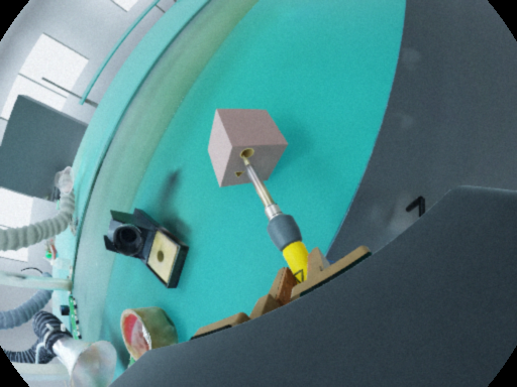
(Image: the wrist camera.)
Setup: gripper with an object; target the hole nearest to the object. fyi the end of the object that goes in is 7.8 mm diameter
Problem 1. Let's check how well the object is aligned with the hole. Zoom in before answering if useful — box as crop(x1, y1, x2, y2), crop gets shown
crop(180, 100, 290, 210)
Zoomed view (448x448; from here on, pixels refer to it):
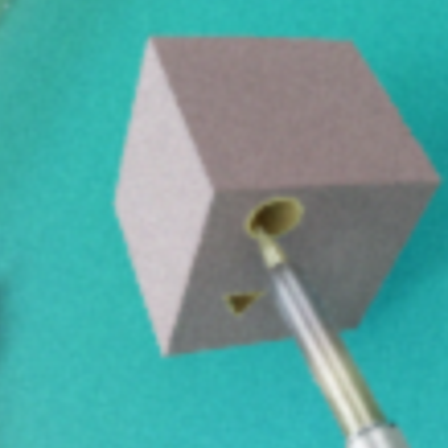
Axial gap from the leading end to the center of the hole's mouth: 1.1 mm
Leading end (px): (257, 226)
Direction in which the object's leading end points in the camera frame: [-0.39, -0.75, 0.54]
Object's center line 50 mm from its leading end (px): (356, 410)
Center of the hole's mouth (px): (274, 218)

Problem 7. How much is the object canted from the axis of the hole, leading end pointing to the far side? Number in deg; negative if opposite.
7
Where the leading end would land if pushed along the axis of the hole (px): (255, 222)
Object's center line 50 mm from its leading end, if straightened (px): (348, 431)

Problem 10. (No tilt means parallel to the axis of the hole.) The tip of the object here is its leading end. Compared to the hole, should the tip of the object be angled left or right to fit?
Right.

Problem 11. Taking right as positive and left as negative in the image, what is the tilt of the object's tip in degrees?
-3°
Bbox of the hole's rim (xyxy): [250, 200, 298, 236]
